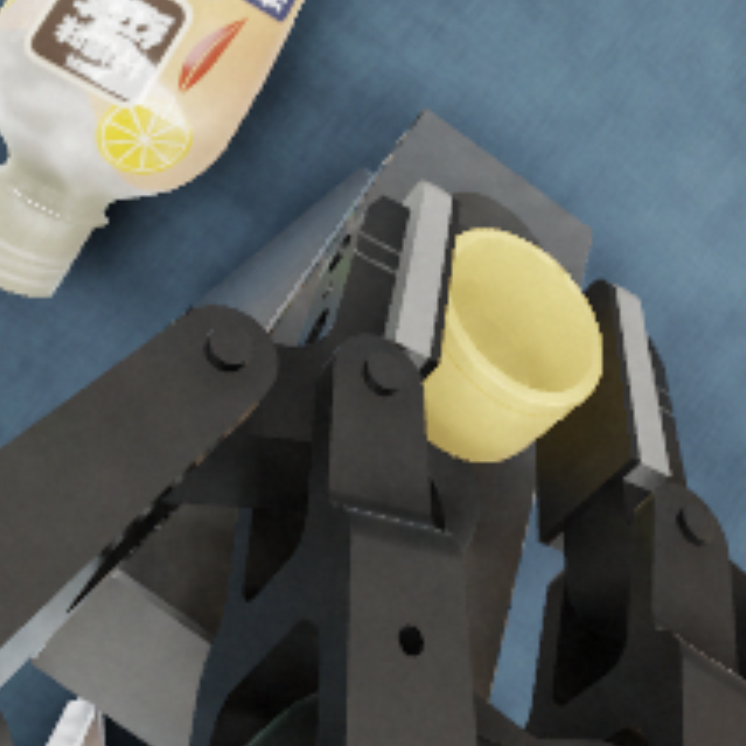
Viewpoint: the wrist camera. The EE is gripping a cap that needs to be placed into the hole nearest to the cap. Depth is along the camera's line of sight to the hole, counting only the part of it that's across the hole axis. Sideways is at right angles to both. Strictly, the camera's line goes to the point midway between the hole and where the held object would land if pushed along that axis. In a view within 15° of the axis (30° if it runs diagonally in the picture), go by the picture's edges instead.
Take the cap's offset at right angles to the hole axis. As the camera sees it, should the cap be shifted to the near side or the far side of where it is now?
the near side

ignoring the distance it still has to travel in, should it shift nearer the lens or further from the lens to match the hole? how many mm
nearer the lens, 4.7 mm

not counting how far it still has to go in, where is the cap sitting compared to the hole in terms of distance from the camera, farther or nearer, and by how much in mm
farther, 4.7 mm

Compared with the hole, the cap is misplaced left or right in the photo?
Left

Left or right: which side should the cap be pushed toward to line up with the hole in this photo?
right

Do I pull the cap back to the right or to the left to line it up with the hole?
right

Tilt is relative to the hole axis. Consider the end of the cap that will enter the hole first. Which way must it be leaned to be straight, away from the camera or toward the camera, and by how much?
Toward the camera, 2.7°
